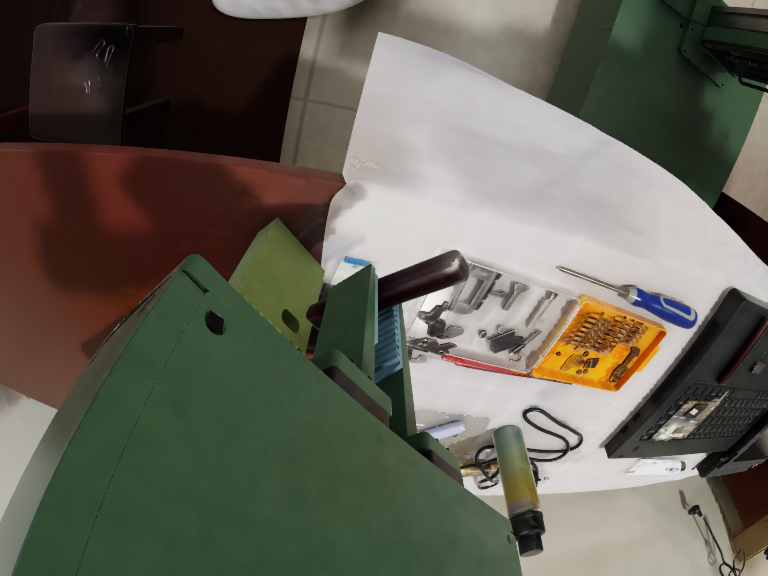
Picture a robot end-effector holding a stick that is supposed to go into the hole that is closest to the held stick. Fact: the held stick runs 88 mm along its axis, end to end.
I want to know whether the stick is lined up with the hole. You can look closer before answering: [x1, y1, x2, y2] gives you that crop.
[250, 280, 350, 380]
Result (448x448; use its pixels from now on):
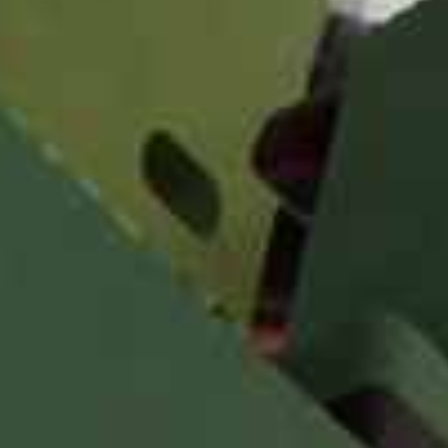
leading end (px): x=280, y=172
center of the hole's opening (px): x=182, y=184
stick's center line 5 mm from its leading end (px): x=309, y=161
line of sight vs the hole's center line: 56.8°
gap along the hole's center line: 17.5 mm
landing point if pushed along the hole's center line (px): x=173, y=235
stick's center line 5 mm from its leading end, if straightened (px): x=312, y=153
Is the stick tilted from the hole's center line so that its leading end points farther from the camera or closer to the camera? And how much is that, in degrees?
14.0° farther
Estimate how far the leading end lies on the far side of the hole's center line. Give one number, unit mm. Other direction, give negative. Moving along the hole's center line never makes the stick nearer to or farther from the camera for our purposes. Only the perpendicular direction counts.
-7.4
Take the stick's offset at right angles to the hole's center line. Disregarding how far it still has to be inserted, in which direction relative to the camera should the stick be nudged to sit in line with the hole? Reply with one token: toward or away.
away
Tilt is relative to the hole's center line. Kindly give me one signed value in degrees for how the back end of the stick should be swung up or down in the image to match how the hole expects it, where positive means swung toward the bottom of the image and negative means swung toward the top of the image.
-7.4°
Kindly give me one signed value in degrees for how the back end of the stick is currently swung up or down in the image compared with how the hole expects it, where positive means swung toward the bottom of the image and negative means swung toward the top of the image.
+7.4°
